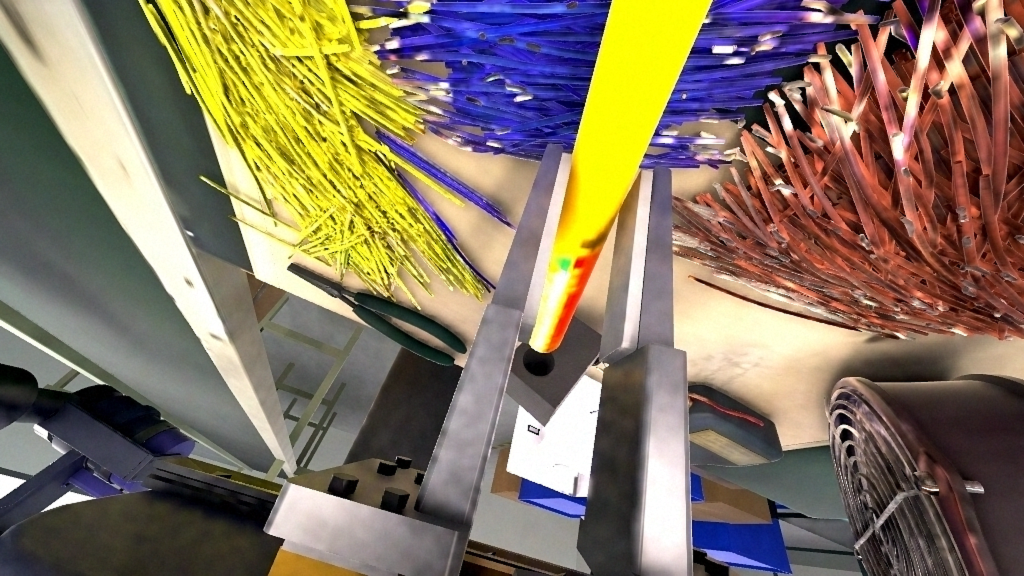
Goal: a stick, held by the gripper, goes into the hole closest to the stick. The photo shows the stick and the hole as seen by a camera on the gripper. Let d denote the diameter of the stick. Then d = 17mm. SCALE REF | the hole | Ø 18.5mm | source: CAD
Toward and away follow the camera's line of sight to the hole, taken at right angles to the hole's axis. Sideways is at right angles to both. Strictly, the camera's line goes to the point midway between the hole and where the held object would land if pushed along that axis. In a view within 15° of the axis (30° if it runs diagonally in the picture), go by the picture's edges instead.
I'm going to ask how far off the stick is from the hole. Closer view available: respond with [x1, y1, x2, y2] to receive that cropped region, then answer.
[420, 210, 630, 420]
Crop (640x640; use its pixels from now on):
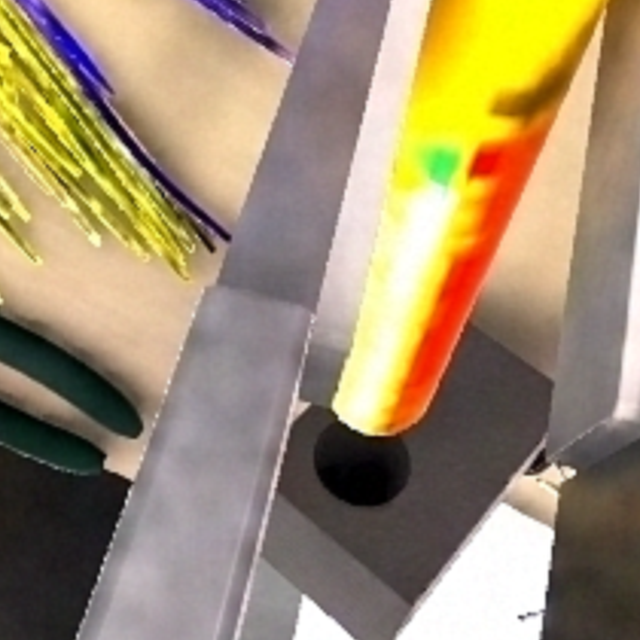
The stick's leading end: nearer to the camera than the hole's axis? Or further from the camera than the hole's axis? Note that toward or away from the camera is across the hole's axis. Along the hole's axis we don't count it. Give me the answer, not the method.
nearer
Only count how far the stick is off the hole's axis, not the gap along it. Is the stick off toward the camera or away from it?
toward
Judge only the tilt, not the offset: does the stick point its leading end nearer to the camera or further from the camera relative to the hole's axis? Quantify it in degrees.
1.0° further
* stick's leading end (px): (374,392)
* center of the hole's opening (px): (361,460)
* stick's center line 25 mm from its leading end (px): (405,304)
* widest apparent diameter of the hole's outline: 100 px
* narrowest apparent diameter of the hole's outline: 87 px
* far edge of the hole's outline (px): (376,419)
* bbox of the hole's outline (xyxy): [313, 416, 410, 506]
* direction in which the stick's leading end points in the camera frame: [-0.10, 0.61, 0.78]
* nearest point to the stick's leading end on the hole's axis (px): (395,368)
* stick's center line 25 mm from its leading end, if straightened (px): (405,302)
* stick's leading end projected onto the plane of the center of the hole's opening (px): (343,482)
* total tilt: 1.0°
